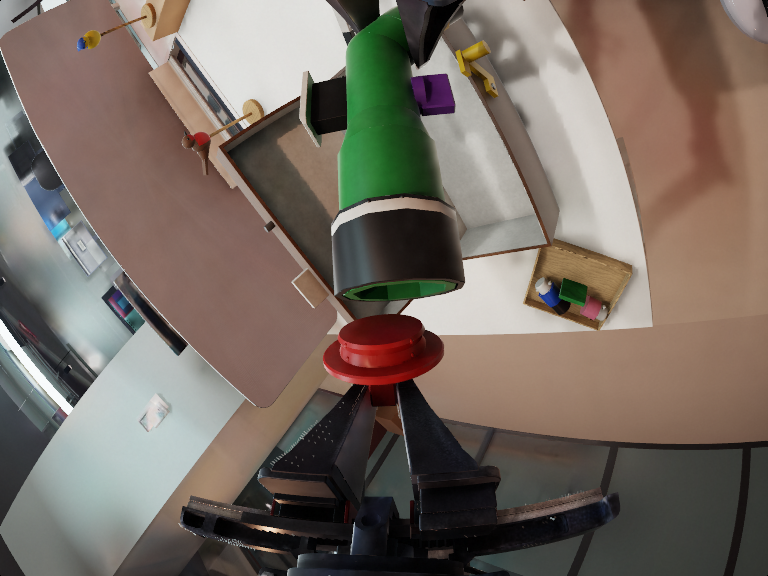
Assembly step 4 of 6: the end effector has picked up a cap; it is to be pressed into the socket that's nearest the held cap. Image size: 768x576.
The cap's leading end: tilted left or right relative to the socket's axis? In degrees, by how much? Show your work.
Leading end at [380, 327]
30 mm back along its center line: [387, 383]
If it were straight, that would be at [385, 391]
The difference has a component of 1.4 px right
At about 2.08 px/mm, that's 1.4 / 2.08 = 0.7 mm
Its rear end leans asin(0.7 / 30) = 1° that way, so its leading end points left
=> Left, 1 degree

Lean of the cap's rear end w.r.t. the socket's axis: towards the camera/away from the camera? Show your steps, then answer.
If it were straight, the cap would be seen about 87° from end-on
It's seen about 111° from end-on
Its rear end leans 111 - 87 = 24° away from the camera, so its leading end points towards the camera
=> Away
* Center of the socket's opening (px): [400, 292]
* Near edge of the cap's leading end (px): [380, 346]
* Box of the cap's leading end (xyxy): [337, 313, 424, 346]
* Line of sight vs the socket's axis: 81 degrees
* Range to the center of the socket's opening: 15.6 cm
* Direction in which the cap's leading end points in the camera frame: [-0.11, -0.96, -0.24]
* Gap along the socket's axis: 16.0 mm
